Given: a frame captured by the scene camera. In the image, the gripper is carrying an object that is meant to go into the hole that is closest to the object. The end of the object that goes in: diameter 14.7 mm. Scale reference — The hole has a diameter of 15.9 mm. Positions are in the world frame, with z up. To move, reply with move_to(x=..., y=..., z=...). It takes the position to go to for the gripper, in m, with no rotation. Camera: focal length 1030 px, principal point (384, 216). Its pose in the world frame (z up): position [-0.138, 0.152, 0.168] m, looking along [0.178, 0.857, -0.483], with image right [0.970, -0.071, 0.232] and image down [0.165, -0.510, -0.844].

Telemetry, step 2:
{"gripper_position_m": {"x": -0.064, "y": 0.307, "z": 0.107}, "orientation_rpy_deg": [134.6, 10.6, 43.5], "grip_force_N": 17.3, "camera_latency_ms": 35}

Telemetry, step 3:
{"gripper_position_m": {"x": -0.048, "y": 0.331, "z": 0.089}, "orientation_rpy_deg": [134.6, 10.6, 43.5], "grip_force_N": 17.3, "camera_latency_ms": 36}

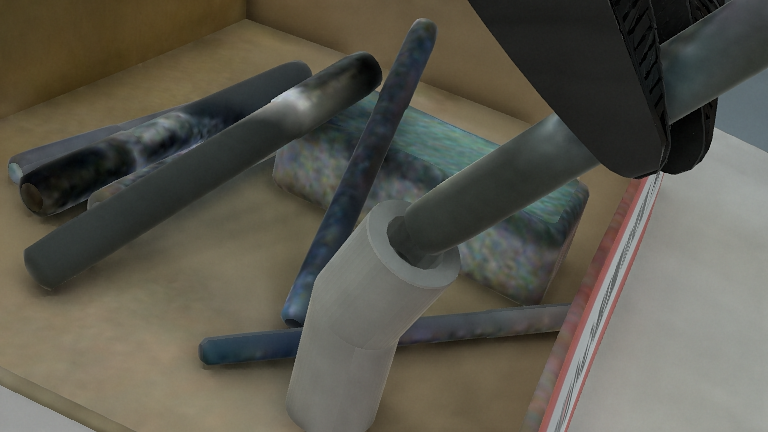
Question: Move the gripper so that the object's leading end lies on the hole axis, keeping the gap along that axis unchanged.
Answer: move_to(x=-0.048, y=0.329, z=0.089)
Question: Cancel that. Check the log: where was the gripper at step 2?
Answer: {"x": -0.064, "y": 0.307, "z": 0.107}
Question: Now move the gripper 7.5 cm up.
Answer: move_to(x=-0.048, y=0.331, z=0.164)
